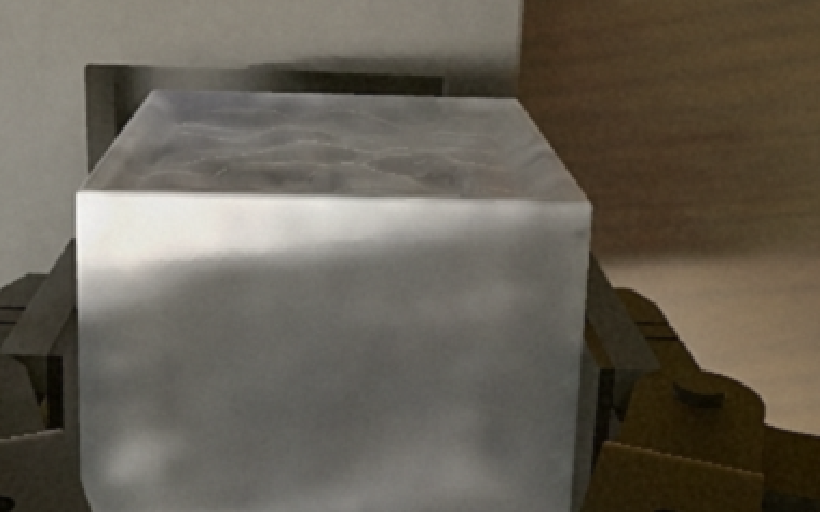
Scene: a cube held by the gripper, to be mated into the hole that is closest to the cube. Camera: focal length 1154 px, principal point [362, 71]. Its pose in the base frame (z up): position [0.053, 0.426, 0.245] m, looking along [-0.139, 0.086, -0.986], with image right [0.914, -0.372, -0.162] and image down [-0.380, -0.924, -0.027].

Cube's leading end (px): [331, 260]
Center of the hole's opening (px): [264, 232]
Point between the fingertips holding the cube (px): [330, 323]
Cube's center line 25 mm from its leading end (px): [330, 328]
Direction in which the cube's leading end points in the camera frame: [-0.02, -0.19, 0.98]
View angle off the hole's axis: 24°
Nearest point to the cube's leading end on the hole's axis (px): [258, 253]
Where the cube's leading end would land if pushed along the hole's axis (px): [334, 238]
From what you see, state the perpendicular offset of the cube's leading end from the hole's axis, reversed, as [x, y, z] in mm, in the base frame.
[-9.7, 4.9, 1.6]
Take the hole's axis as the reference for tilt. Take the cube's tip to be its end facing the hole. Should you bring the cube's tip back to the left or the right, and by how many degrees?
The right, 2°
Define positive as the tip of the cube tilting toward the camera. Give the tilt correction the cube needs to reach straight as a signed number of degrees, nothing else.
5
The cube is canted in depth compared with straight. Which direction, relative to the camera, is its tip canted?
Away from the camera
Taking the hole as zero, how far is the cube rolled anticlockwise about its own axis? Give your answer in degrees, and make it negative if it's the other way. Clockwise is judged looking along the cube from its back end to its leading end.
0
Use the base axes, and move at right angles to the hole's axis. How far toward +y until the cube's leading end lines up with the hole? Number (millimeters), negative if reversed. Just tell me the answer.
5
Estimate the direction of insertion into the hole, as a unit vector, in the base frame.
[0.00, 0.31, -0.95]
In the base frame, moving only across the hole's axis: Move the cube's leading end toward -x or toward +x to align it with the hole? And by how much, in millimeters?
10 mm -x
